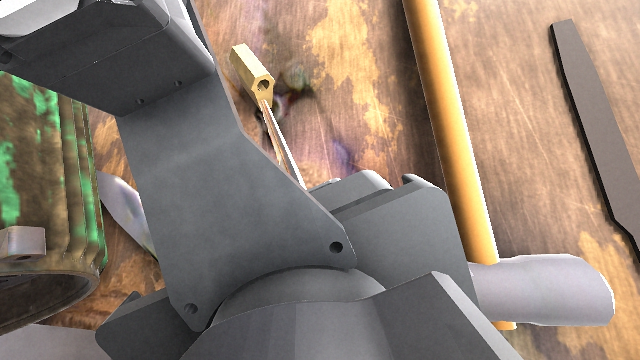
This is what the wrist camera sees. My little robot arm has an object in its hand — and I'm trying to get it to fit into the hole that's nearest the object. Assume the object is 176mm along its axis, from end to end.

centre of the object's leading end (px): (262, 102)
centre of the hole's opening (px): (263, 85)
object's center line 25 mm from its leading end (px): (272, 128)
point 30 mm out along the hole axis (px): (281, 108)
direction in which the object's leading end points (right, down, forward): [-0.38, -0.89, 0.26]
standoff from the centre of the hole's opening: 17 mm
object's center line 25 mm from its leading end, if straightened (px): (278, 123)
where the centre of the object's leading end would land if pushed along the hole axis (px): (253, 88)
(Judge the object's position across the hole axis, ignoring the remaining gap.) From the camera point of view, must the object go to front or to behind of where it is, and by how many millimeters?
To behind, 4 mm
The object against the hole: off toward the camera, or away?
toward the camera
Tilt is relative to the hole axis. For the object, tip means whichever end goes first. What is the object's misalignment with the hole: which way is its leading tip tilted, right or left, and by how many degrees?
Right, 13.1 degrees
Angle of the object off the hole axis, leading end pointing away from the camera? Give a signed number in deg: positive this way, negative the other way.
-4.5
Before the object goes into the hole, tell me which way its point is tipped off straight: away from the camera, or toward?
Toward
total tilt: 13.8°
